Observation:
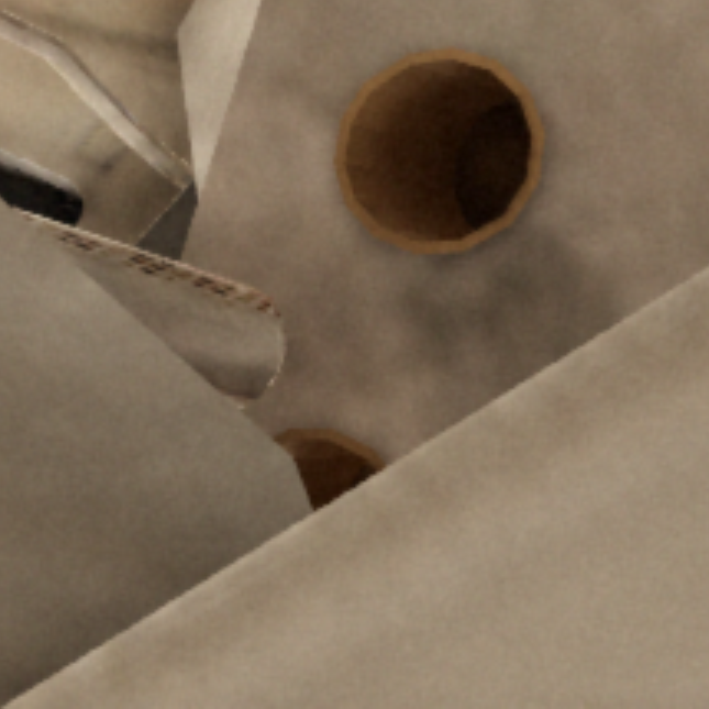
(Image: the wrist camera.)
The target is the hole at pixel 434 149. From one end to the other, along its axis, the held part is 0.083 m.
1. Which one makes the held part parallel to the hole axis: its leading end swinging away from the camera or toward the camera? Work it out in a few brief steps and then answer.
If it were straight, the held part would be seen about 30° from end-on
It's seen about 53° from end-on
Its back end leans 53 - 30 = 23° away from the camera, so its leading end points toward the camera
Final answer: away
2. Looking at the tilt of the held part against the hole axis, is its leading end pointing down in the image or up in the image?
down
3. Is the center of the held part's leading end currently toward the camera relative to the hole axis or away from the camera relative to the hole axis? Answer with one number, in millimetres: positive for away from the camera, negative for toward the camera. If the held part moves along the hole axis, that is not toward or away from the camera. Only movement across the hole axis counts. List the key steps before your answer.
Leading end at (255, 353), hole at (434, 149)
Gap along the axis ≈ 14.3 mm
Pushed straight in, it lands at (364, 357)
Its miss has a component of 55.3 px away from the camera
Scale that way ≈ 14.39 px/mm
Offset = 55.3 / 14.39 = 3.8 mm
Final answer: +3.8
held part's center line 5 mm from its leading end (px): (189, 333)
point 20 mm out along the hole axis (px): (284, 116)
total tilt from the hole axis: 26 degrees
